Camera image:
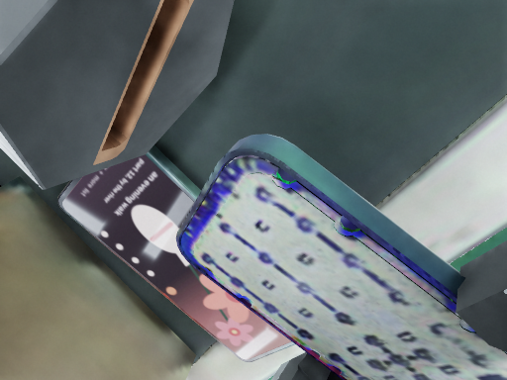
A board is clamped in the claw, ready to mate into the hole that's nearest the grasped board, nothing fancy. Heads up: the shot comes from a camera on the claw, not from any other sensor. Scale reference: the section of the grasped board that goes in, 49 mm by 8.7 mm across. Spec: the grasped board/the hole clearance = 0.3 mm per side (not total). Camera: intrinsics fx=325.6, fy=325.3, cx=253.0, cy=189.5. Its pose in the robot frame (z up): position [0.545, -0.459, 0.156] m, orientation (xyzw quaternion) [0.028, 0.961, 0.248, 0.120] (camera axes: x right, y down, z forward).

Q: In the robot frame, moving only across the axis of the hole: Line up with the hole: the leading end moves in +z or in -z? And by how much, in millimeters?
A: -z, 13 mm

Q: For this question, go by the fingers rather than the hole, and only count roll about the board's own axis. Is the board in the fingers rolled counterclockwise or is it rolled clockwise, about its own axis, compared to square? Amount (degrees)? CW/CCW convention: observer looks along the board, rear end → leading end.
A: counterclockwise, 9 degrees

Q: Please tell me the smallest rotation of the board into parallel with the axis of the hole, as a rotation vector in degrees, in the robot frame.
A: [5, 6, -1]

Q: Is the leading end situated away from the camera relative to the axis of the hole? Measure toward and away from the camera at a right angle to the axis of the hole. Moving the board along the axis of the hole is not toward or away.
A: no

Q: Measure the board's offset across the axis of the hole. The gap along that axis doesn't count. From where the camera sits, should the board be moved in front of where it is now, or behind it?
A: behind

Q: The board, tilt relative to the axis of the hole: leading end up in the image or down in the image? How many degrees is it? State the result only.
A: down, 6 degrees

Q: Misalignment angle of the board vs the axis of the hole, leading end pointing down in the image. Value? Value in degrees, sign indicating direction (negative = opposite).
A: 6

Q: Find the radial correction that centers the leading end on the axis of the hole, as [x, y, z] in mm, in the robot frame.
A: [-4.9, -0.8, -13.0]

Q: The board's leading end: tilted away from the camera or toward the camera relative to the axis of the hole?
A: toward

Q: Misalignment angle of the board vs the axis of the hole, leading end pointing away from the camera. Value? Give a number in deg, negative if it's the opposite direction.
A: -6

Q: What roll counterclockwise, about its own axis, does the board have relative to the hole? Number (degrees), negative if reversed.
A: 15

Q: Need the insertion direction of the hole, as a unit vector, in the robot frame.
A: [0.74, -0.63, -0.24]

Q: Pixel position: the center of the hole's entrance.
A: (142, 80)

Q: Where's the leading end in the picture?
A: (202, 192)

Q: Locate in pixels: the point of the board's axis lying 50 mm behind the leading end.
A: (374, 322)

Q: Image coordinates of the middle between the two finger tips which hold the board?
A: (402, 331)

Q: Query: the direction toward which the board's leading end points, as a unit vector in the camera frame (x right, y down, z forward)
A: [-0.80, -0.60, -0.02]

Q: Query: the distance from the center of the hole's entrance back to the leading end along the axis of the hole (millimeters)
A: 34 mm

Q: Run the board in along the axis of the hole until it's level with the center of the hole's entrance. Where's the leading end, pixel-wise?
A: (98, 96)

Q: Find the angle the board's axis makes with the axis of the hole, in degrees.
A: 8 degrees
